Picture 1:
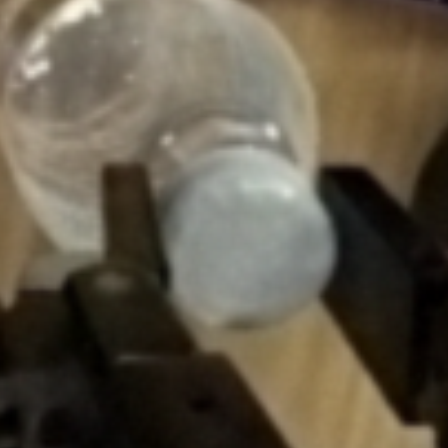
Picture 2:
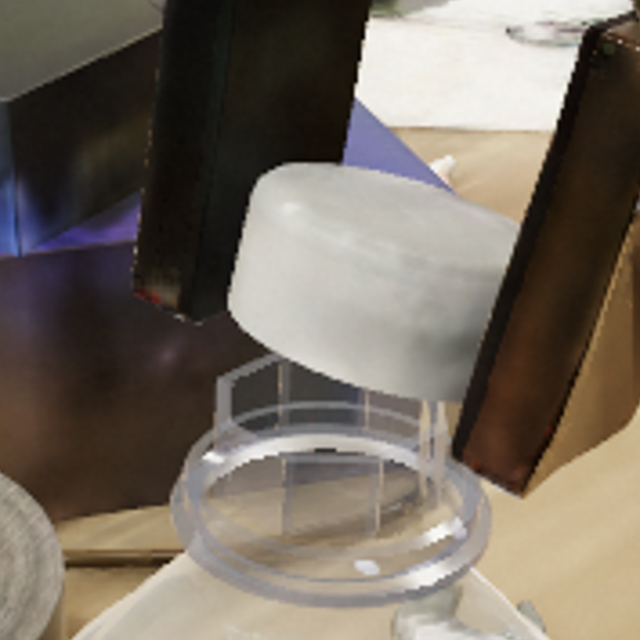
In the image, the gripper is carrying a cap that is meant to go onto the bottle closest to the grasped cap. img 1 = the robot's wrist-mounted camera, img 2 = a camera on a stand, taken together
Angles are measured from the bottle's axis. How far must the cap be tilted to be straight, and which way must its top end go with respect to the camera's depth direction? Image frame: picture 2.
9 degrees, top end toward the camera
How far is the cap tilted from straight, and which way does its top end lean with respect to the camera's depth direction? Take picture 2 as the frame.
9 degrees, top end away from the camera
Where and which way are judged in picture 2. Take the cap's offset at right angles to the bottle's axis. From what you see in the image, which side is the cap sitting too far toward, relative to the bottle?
The right
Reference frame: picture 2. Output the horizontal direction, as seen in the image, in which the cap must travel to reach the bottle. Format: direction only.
left
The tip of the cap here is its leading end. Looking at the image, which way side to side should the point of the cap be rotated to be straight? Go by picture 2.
Right
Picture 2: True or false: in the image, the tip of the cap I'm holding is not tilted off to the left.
False
